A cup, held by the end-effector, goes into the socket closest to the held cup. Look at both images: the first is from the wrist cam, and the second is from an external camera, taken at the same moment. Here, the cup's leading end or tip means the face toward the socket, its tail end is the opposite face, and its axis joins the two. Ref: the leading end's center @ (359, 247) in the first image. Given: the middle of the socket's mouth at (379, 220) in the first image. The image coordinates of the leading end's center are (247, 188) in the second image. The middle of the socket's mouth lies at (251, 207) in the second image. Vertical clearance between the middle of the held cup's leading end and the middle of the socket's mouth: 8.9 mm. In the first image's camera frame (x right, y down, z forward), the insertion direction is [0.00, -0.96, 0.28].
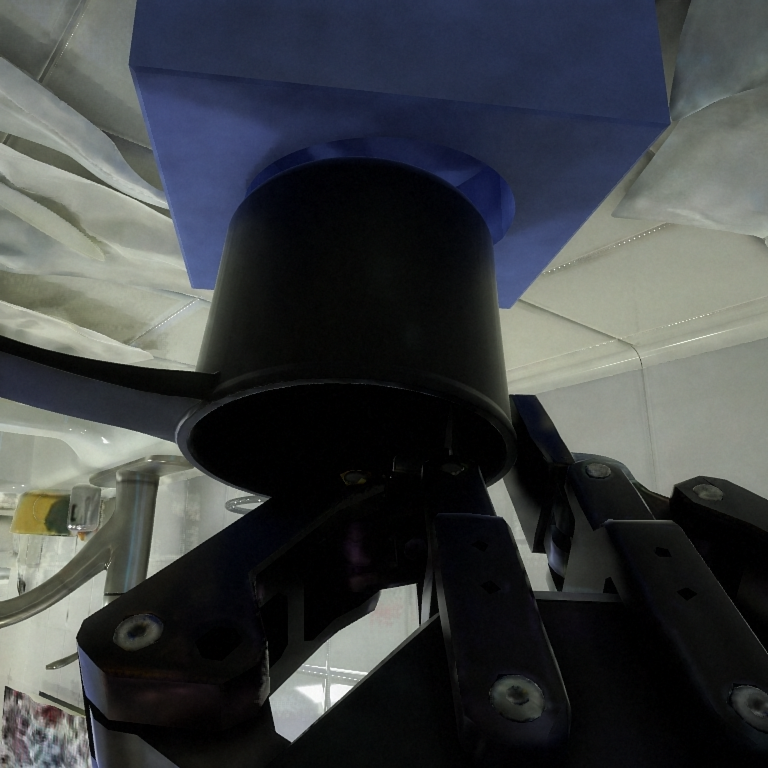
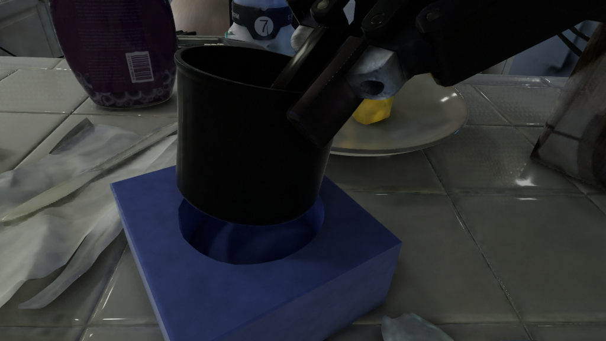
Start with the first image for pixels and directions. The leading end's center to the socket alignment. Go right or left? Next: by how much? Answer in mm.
right, 5.4 mm
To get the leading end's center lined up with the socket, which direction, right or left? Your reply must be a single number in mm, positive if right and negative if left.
5.4
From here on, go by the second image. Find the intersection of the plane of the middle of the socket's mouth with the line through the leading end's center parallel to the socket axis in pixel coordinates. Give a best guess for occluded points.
(247, 201)
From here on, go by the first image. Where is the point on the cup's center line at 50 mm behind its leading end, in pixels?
(354, 412)
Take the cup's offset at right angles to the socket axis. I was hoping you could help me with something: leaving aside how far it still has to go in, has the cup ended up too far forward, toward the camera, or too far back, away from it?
forward
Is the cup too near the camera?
Yes
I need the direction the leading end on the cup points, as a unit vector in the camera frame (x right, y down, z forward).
[0.01, -0.88, 0.48]
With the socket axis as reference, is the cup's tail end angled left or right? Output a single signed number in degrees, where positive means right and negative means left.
-1
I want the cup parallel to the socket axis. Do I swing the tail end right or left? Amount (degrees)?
right, 1°
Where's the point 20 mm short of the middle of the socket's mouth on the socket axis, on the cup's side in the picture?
(379, 287)
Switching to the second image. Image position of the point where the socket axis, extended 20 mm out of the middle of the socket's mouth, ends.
(250, 176)
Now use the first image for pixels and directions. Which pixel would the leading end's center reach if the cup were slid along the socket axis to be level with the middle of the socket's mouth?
(360, 218)
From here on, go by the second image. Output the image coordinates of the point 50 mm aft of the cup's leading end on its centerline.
(262, 93)
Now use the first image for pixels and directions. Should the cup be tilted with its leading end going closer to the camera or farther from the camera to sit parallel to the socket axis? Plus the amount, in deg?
closer, 13°
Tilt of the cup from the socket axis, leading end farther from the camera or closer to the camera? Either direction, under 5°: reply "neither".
farther
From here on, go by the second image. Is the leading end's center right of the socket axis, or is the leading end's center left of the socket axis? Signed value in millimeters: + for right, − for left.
-2.0
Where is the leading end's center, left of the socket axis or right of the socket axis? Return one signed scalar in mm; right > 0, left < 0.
-2.0
